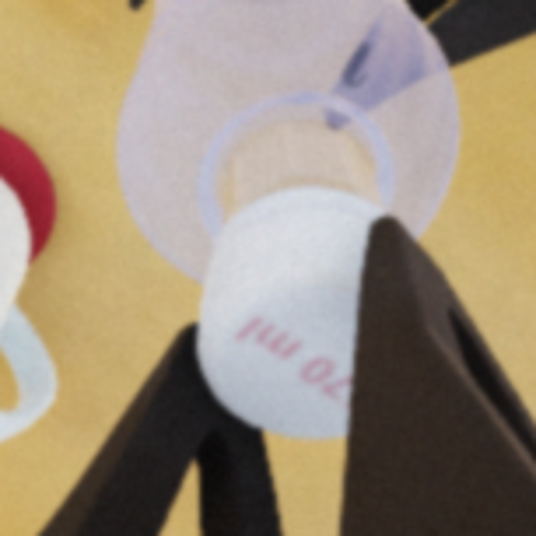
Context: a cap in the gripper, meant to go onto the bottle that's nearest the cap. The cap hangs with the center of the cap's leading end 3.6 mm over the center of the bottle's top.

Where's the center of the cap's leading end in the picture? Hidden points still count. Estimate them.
[310, 266]

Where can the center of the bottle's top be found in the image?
[305, 240]

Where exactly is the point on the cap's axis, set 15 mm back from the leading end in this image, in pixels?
[313, 342]

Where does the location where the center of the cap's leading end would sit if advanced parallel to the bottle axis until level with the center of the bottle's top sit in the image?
[308, 252]

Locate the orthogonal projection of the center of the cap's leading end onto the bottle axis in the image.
[307, 254]

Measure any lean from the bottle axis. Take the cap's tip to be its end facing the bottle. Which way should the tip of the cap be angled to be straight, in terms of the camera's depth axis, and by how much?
Away from the camera, 6°

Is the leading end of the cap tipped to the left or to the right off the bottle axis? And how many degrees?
Right, 4°

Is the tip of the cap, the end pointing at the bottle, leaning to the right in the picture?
Yes

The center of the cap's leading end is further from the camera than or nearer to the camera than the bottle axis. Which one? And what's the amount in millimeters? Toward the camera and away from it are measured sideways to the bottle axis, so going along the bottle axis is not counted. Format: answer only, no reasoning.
Further, 2.4 mm

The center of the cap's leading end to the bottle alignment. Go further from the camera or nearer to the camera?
Nearer

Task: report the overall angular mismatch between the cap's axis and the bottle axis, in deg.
8°
